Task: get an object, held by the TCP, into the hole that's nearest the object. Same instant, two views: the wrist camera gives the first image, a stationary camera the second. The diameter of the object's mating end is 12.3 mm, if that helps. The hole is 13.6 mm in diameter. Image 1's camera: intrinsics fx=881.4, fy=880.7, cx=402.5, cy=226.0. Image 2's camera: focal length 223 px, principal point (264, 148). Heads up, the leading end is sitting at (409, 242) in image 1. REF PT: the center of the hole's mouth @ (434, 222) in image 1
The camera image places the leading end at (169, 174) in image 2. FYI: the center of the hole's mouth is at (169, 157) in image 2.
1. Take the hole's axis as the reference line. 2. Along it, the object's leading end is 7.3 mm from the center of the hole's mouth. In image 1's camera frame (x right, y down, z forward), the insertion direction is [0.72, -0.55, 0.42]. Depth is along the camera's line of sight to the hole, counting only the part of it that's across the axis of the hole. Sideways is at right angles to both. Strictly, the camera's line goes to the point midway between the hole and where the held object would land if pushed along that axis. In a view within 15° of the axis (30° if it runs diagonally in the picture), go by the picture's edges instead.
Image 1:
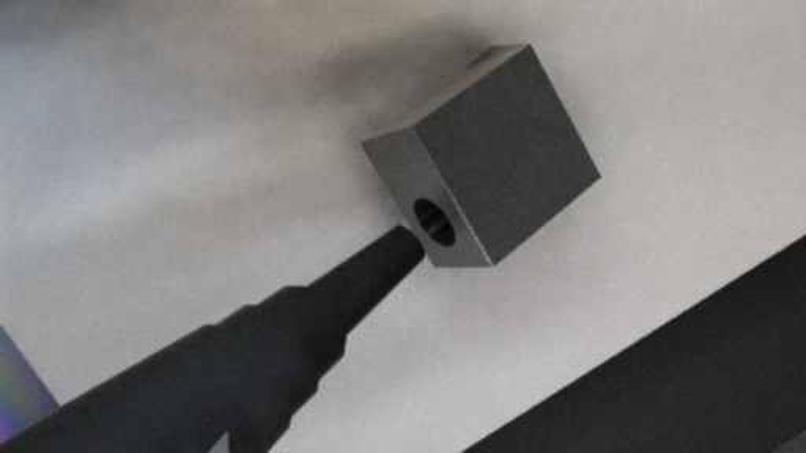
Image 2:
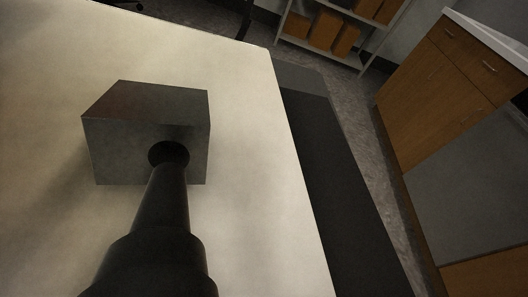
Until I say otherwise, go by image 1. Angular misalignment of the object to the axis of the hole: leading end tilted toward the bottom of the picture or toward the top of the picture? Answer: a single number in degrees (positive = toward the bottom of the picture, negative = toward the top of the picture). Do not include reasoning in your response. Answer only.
-1.2

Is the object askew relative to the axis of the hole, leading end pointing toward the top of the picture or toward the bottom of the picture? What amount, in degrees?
1.2° up
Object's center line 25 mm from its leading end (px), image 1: (328, 308)
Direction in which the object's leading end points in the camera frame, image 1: [0.71, -0.56, 0.42]
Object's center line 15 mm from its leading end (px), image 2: (164, 209)
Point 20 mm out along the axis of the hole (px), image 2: (161, 198)
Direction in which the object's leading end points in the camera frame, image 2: [-0.26, -0.53, 0.81]
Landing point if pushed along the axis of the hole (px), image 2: (171, 161)
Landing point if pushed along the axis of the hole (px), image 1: (432, 225)
